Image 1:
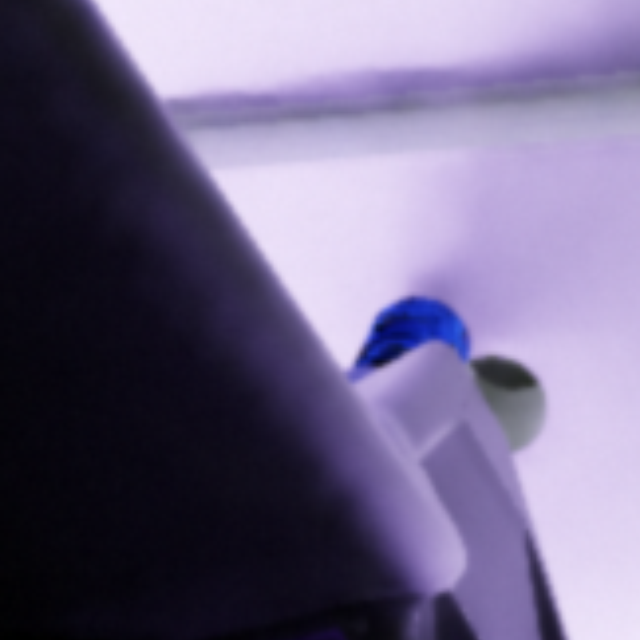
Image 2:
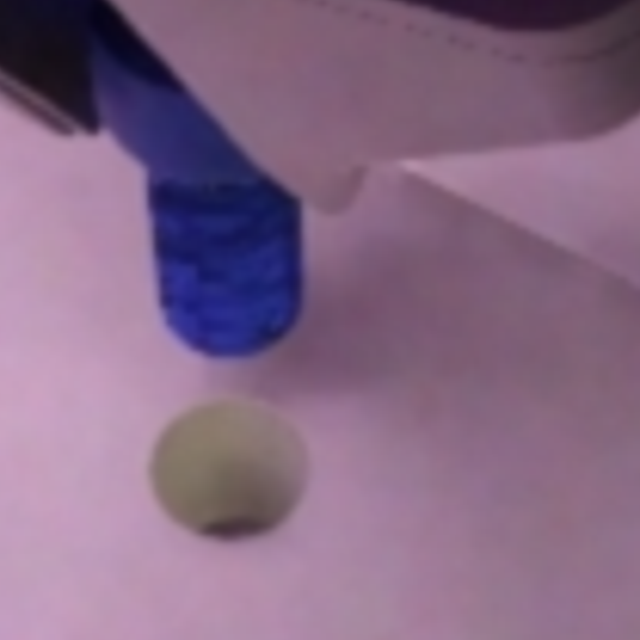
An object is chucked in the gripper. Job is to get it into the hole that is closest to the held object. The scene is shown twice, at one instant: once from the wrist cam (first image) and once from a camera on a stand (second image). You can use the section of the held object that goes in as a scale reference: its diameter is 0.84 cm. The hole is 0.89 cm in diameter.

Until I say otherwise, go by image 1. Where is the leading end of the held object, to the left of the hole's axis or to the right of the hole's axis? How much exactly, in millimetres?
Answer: left, 7.5 mm
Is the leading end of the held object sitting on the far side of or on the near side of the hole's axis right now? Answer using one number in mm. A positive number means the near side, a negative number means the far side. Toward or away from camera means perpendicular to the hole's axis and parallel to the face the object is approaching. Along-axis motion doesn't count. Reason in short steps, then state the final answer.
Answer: Image 1: leading end at (420, 341), hole at (493, 406)
Image 2: leading end at (231, 295), hole at (230, 466)
Let g be the gap along the axis, d the offset away from image 1's camera, and s the offset to the right in image 1
s ≈ -7.5 mm
In image 1 it looks -3.4 mm out along the axis: 0.42 g + 0.91 d + 0.05 s = -3.4
In image 2 it looks 9.7 mm out along the axis: 0.5 g - 0.42 d - 0.76 s = 9.7
Solving: g = 3.8 mm, d = -5.1 mm
Answer: +5.1
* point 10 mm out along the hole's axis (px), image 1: (478, 457)
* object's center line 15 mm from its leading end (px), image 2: (221, 142)
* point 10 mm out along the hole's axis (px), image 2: (224, 374)
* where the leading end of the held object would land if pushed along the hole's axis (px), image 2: (233, 330)
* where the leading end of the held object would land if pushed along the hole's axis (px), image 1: (427, 325)
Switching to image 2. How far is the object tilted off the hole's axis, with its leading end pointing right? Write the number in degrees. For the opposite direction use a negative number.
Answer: 0
